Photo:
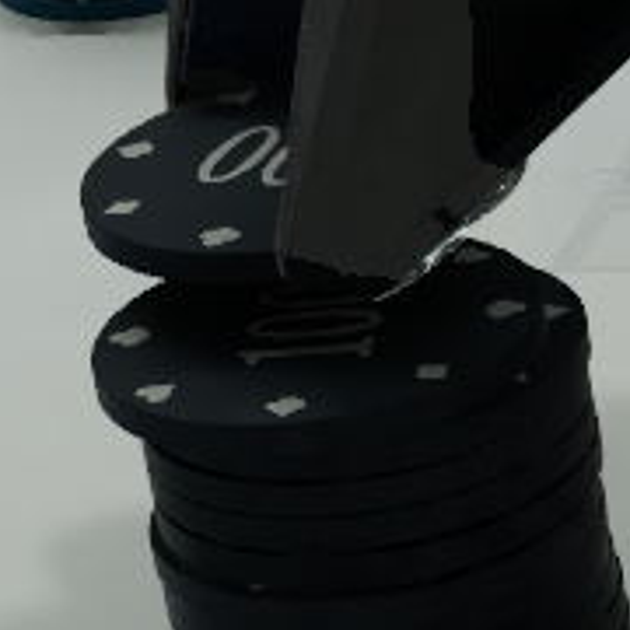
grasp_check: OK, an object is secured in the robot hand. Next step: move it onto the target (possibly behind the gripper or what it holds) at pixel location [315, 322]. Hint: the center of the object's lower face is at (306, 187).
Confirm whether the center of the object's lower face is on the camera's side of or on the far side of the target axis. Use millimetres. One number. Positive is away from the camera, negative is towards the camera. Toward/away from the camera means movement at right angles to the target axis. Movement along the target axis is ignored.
12.0
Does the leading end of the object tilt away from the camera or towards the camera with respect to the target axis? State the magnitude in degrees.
Away, 1 degree
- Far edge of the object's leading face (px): (292, 104)
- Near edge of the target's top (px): (331, 417)
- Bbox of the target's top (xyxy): [90, 229, 543, 425]
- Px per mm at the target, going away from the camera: 4.8
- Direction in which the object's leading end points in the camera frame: [0.16, 0.91, 0.39]
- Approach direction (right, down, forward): [0.15, 0.91, 0.38]
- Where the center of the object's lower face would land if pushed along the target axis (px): (319, 265)
